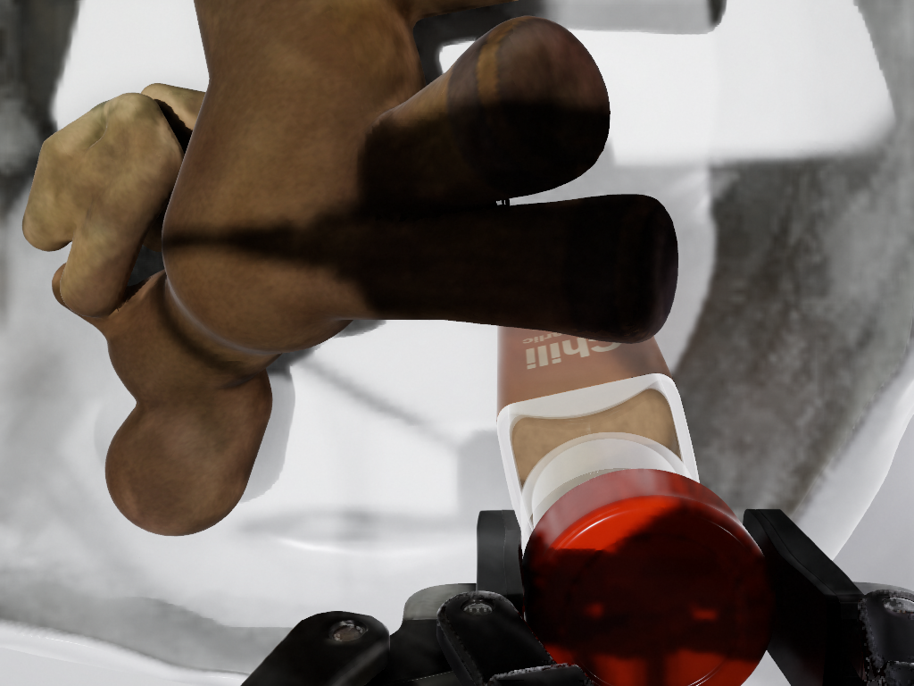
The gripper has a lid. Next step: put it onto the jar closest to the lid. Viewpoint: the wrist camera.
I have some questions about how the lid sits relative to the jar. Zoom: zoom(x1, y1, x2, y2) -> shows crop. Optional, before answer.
zoom(420, 286, 820, 686)
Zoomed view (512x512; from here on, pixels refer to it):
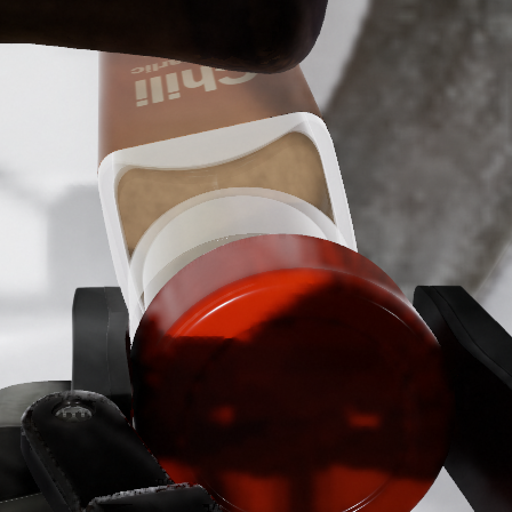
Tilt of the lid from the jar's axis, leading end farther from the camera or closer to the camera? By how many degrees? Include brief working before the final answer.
If it were straight, the lid would be seen about 40° from end-on
It's seen about 29° from end-on
Its rear end leans 40 - 29 = 11° closer to the camera, so its leading end points farther from the camera
Answer: 11° farther
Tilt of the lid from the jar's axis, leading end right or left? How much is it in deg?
5° left
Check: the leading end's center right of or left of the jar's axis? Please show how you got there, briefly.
Leading end at (275,371), jar at (250,335)
Gap along the axis ≈ 9.6 mm
Pushed straight on, it lands at (266,331)
Its miss has a component of 16.1 px right
Scale that way ≈ 6.35 px/mm
Offset = 16.1 / 6.35 = 2.5 mm
Answer: right
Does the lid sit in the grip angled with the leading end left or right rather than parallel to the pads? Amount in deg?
0°
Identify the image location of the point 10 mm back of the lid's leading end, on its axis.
(289,404)
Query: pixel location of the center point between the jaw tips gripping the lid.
(264,340)
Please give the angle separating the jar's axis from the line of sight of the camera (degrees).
38
